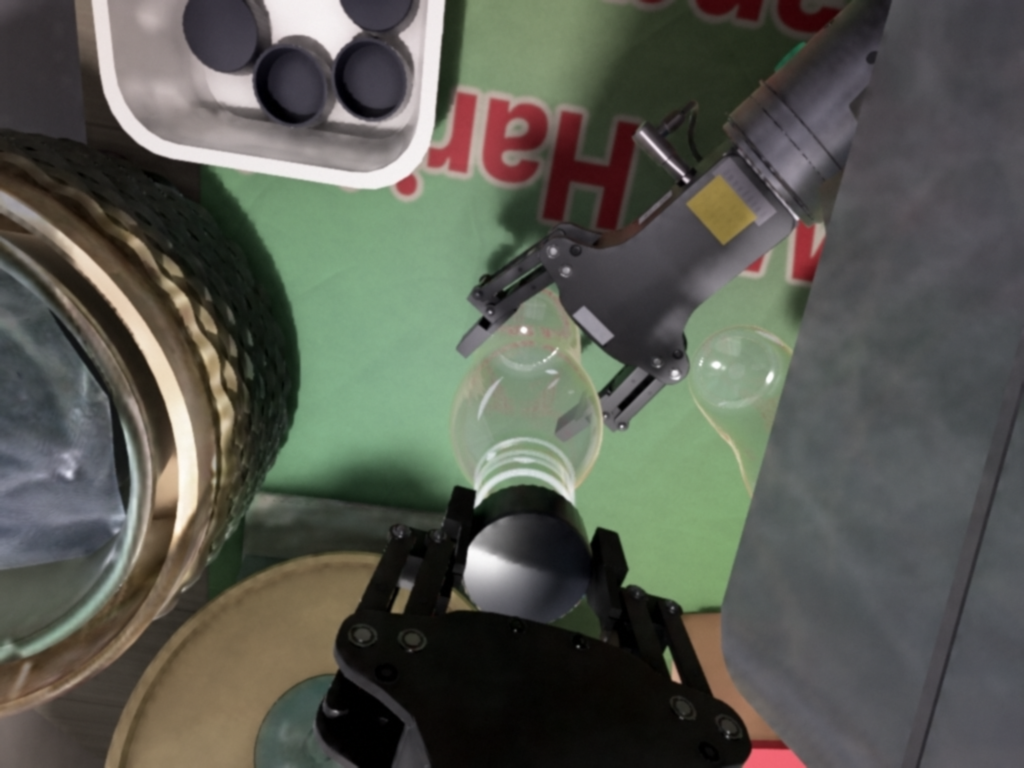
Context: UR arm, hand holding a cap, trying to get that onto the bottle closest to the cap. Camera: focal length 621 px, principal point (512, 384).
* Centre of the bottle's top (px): (523, 514)
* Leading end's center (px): (525, 540)
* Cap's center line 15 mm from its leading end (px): (526, 566)
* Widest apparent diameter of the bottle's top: 101 px
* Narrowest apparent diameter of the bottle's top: 85 px
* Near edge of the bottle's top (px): (524, 470)
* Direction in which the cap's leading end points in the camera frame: [-0.01, -0.27, 0.96]
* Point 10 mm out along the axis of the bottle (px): (523, 532)
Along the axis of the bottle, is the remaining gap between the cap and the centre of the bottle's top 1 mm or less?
No
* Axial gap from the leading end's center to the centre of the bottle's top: 6 mm
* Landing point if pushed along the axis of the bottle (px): (525, 530)
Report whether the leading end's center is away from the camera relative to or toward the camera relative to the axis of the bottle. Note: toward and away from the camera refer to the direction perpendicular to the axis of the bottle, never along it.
Away
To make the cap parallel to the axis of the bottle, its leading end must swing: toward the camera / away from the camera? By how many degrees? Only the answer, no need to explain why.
Toward, 6.0°
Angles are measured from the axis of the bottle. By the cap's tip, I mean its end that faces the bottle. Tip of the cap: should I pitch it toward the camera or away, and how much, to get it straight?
Toward, 6.0°
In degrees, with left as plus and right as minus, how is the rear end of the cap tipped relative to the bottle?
-2.4°
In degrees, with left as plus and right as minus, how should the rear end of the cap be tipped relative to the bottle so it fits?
+2.4°
